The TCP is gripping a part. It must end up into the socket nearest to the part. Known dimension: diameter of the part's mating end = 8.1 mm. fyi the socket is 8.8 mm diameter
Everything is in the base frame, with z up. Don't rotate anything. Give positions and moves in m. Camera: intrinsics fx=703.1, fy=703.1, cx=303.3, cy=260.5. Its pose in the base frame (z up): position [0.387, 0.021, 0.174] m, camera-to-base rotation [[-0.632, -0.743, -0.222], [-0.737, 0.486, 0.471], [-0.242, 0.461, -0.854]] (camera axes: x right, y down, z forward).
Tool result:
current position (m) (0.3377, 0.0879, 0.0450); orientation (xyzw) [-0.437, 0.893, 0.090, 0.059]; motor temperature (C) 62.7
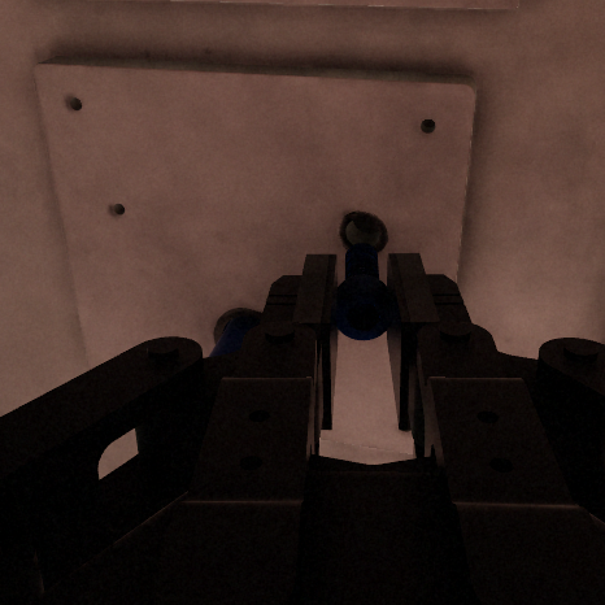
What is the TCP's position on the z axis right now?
0.0450 m

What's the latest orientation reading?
[-0.437, 0.893, 0.090, 0.059]

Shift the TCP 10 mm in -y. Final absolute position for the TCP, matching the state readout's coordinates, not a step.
(0.3377, 0.0779, 0.0450)
